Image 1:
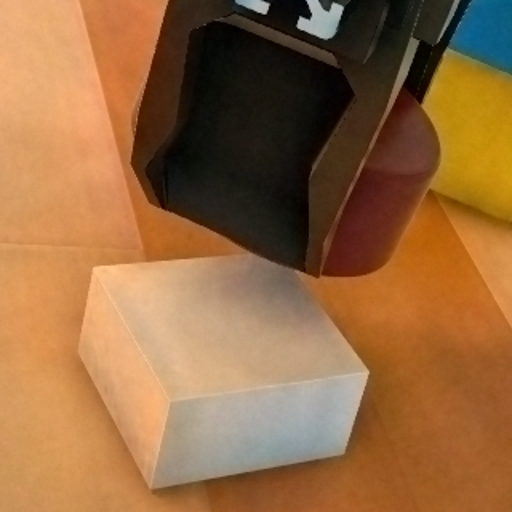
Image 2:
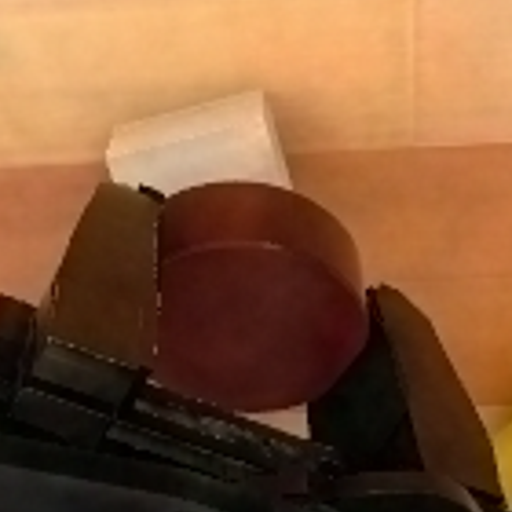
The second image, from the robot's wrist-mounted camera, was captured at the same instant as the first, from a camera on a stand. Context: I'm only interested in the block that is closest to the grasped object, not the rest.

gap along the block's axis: 18 mm
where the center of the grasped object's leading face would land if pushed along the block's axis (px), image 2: [243, 219]
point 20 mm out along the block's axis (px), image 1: [260, 195]
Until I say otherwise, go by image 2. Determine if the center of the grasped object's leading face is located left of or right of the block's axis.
right
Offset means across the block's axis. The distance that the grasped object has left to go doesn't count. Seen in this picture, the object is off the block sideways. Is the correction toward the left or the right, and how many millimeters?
Toward the left, 7 mm
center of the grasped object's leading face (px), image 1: [264, 181]
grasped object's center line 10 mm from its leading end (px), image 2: [238, 310]
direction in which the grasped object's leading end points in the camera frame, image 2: [0.07, -0.67, 0.74]
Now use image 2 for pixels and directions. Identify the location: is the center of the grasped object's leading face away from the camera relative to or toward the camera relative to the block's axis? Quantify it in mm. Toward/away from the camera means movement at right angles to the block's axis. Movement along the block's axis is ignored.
2 mm away
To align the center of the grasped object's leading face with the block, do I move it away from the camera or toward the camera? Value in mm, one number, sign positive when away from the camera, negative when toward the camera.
-2
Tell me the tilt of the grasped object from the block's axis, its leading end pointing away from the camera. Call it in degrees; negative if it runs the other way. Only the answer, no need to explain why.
-15.8
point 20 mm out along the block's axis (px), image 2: [202, 262]
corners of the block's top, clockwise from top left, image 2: [103, 157], [265, 116], [306, 260], [152, 296]
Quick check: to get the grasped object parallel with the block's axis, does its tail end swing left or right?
right
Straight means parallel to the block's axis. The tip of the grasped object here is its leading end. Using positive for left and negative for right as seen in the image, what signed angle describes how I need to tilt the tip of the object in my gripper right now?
1.9°
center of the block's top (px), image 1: [230, 318]
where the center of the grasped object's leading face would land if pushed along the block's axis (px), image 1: [237, 291]
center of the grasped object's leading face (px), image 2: [242, 268]
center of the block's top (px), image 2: [206, 210]
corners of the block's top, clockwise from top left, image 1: [90, 265], [281, 249], [372, 372], [169, 401]
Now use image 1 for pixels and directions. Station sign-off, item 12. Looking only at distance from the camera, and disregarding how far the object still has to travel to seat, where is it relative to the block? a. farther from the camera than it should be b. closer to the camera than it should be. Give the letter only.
a
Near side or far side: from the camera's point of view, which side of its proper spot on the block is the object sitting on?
Far side
